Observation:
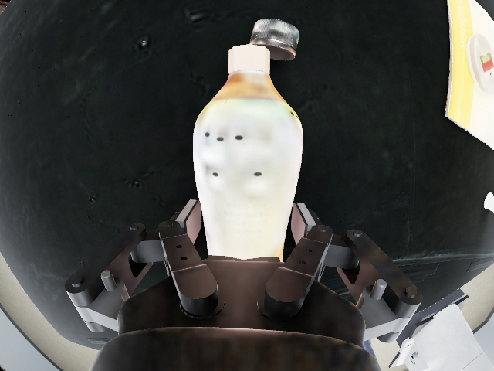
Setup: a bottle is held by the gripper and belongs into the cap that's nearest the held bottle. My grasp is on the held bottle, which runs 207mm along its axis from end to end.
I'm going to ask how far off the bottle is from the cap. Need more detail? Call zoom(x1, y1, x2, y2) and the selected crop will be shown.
zoom(130, 0, 320, 190)
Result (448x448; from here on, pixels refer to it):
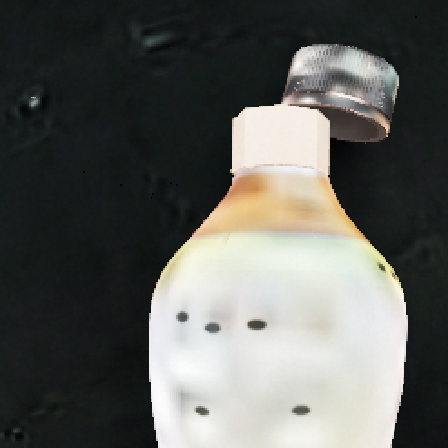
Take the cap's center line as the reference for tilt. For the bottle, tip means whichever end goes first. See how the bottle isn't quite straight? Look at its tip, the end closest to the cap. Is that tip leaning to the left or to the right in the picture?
Left
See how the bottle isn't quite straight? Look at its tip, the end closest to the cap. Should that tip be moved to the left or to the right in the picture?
Right
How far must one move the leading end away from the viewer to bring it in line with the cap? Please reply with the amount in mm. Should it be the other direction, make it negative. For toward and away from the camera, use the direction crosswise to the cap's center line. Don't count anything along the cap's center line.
8
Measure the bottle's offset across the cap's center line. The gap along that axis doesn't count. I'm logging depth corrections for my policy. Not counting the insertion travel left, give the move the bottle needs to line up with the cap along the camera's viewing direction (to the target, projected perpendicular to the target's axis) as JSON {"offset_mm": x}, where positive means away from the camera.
{"offset_mm": 8}
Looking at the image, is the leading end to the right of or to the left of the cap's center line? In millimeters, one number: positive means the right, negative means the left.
-14
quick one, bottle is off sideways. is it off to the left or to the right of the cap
to the left
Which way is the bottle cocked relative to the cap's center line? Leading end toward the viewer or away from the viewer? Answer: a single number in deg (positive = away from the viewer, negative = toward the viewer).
1
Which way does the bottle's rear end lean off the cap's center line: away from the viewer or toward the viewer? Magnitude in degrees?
1° toward
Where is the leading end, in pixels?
[281, 119]
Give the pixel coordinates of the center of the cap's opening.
[333, 123]
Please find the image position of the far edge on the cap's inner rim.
[328, 134]
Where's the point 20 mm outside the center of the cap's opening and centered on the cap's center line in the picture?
[318, 188]
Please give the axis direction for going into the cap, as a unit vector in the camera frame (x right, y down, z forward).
[0.21, -0.93, -0.31]
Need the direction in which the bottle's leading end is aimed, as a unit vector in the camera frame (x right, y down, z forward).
[0.02, -0.95, -0.31]
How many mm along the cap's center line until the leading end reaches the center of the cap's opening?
5 mm
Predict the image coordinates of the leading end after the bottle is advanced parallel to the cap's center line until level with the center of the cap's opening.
[285, 103]
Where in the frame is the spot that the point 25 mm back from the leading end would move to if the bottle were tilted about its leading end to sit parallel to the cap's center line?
[261, 207]
